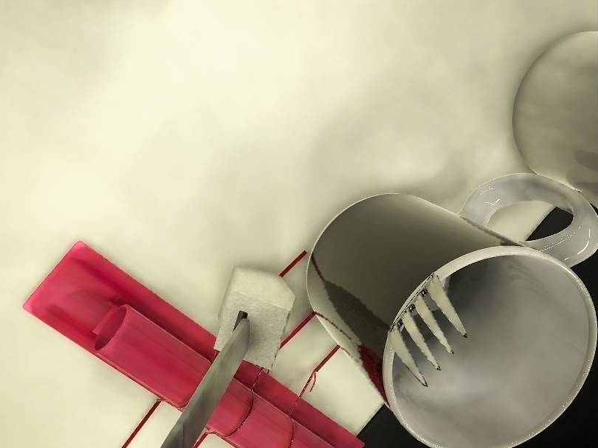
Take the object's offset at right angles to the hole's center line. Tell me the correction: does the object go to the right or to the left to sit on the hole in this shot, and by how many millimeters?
To the left, 3.5 millimeters
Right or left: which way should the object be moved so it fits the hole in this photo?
left
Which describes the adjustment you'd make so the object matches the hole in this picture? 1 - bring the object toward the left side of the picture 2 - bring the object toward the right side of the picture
1
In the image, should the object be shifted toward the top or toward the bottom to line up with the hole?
Toward the top
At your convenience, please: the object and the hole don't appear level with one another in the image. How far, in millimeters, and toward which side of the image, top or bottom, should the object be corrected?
Toward the top, 1.7 mm
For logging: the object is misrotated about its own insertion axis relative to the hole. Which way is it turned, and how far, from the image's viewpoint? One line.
counterclockwise 14 degrees
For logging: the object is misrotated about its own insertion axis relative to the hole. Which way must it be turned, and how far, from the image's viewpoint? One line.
clockwise 14 degrees
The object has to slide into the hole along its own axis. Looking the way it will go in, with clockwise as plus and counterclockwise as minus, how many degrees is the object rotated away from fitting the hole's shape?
-14°
